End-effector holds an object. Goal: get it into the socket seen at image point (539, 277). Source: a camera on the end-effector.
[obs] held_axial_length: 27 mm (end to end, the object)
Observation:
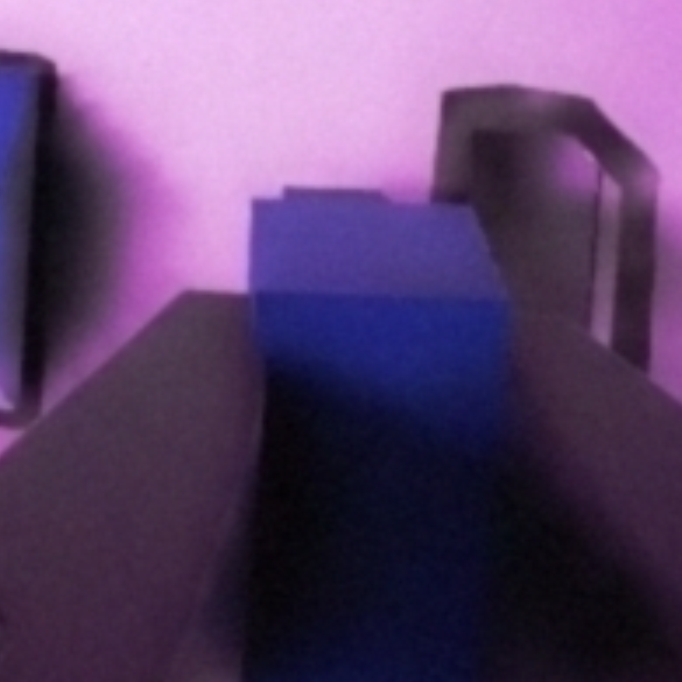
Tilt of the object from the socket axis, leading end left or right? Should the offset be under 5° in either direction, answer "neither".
neither
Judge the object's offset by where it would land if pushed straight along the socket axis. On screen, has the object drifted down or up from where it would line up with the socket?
Down
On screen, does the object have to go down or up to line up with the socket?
Up
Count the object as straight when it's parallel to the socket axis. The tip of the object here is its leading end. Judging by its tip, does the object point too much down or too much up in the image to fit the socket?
up
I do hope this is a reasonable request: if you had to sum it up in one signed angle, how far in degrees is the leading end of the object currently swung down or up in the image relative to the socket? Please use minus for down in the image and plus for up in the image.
+7°
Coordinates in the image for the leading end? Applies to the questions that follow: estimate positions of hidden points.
[342, 324]
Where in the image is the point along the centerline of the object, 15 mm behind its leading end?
[357, 417]
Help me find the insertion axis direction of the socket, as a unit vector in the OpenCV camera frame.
[0.06, -0.07, 1.00]
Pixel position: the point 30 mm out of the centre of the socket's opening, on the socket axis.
[616, 390]
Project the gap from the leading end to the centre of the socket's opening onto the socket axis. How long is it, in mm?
Unclear from nearly end-on: probably 1 to 16 mm. A look from the side would settle it.
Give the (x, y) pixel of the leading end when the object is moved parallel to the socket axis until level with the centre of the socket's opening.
[338, 298]
